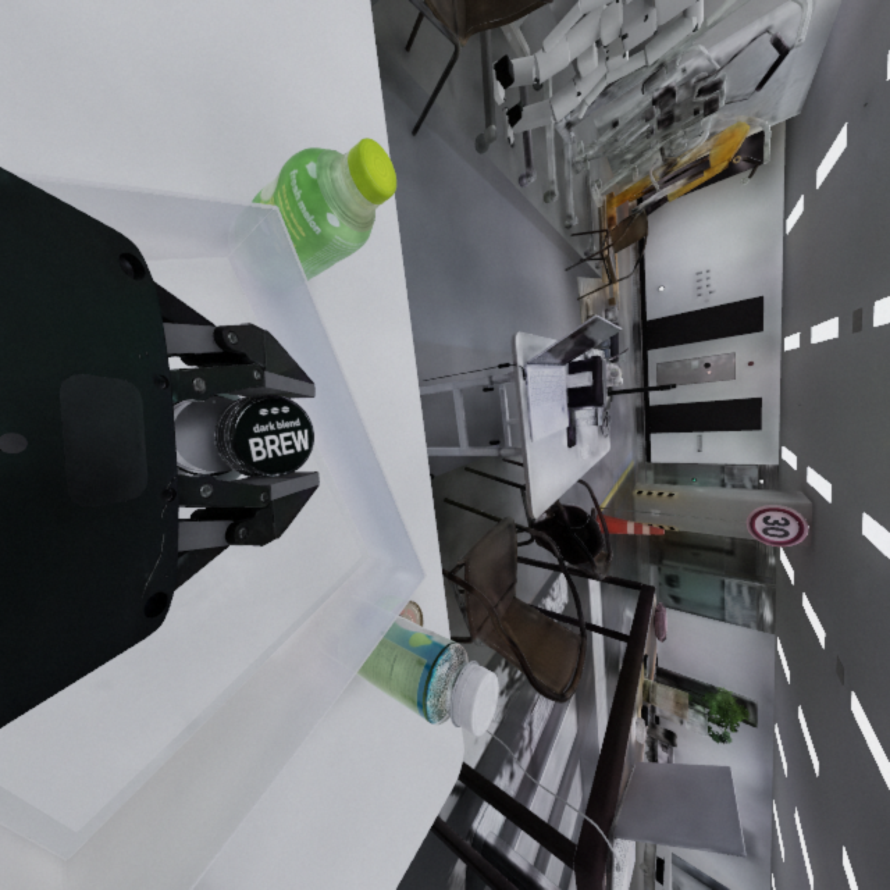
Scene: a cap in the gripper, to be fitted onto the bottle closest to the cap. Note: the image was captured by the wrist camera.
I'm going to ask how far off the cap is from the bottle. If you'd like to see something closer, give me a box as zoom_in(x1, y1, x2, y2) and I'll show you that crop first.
zoom_in(140, 320, 380, 560)
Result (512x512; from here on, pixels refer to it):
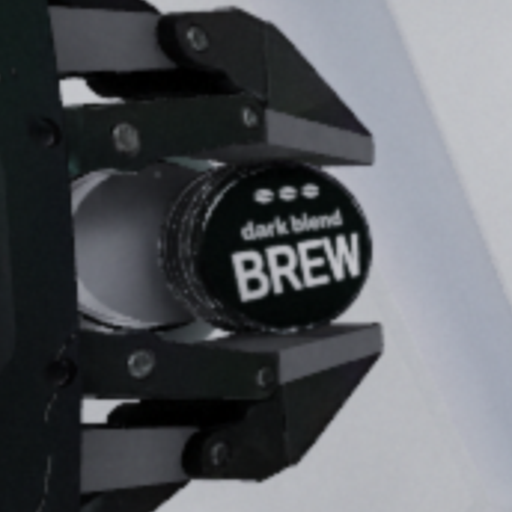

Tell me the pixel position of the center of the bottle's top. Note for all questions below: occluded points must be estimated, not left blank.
[171, 243]

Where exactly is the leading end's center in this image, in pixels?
[254, 248]

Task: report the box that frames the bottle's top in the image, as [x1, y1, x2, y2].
[70, 163, 256, 322]

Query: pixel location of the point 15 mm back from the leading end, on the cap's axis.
[287, 247]

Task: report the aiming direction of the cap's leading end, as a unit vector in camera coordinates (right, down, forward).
[-0.81, 0.00, 0.59]

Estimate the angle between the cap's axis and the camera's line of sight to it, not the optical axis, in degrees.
24 degrees

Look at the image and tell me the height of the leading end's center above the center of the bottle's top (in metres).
0.0030 m

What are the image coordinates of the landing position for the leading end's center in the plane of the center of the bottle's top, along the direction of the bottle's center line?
[248, 249]

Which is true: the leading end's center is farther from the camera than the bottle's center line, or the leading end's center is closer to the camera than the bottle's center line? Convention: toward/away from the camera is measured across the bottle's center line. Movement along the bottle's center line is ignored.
Farther
